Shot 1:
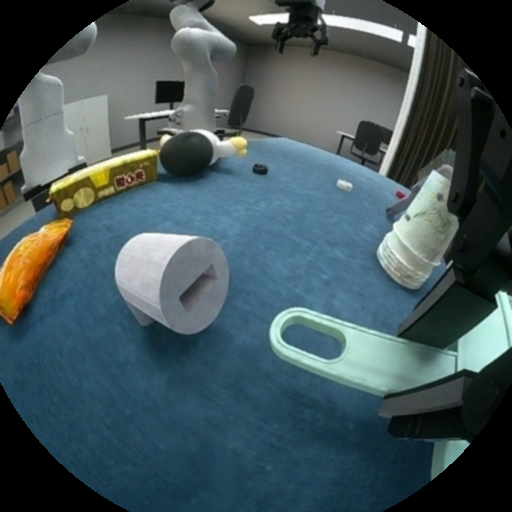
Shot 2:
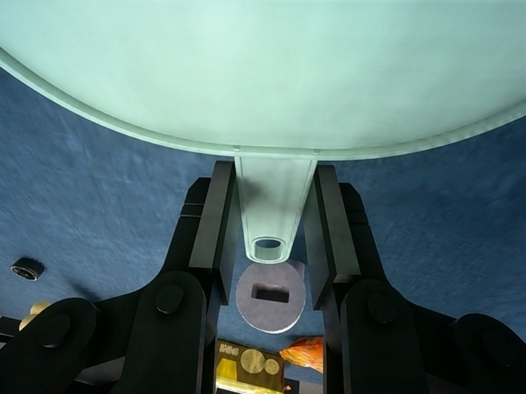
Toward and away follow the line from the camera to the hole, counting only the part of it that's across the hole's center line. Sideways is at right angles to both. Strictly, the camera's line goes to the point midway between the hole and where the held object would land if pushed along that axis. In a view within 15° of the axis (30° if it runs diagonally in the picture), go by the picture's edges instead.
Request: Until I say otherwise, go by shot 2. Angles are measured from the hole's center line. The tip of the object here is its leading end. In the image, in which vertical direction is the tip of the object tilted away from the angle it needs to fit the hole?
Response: Down
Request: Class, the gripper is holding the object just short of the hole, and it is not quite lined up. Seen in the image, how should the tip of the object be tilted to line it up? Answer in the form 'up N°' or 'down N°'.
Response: up 7°
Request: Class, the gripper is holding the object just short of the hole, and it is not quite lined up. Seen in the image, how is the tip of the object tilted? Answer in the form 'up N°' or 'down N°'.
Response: down 7°
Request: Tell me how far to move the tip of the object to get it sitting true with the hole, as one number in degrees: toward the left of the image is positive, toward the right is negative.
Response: -6°
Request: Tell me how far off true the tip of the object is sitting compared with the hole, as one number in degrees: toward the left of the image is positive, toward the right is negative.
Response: 6°
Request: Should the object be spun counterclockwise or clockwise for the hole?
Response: Clockwise
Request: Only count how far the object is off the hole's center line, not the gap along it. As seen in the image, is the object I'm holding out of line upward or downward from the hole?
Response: upward
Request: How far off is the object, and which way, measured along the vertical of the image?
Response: 13 mm toward the top
